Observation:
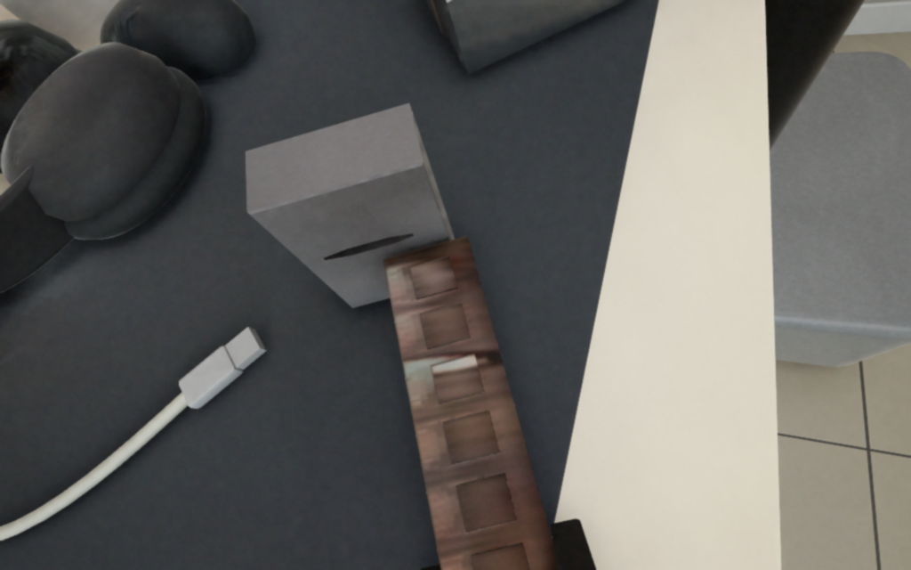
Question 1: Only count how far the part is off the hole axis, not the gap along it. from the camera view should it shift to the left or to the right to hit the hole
to the left
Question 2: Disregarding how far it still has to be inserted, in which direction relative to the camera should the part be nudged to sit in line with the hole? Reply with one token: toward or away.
toward
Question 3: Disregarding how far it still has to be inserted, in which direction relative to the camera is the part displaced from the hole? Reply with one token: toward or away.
away
